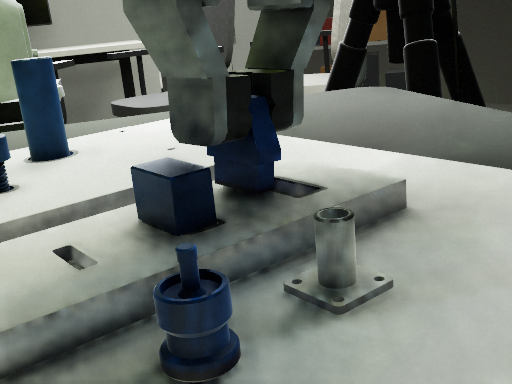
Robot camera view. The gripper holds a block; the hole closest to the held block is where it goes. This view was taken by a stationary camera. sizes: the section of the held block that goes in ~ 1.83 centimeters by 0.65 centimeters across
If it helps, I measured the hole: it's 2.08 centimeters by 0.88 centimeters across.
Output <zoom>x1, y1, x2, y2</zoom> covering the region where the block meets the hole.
<zoom>140, 50, 350, 260</zoom>
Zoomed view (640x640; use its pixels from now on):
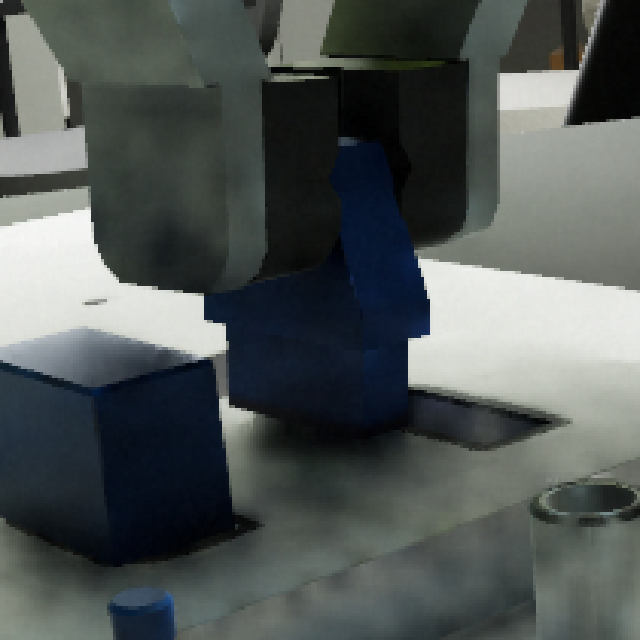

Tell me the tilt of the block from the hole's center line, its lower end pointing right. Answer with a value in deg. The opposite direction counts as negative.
-4.6

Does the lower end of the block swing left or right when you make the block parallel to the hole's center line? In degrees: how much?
right, 4.6°

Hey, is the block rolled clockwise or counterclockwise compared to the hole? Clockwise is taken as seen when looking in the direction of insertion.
counterclockwise

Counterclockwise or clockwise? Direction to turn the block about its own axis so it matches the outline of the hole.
clockwise

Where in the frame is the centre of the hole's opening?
[446, 414]

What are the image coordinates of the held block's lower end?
[316, 415]

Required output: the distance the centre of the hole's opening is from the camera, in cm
17.3 cm

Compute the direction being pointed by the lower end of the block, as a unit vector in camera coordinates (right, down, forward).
[0.01, 0.96, 0.28]

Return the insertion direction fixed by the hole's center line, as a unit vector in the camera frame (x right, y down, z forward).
[0.09, 0.95, 0.29]

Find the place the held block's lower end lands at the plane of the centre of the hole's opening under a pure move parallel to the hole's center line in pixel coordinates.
[317, 425]
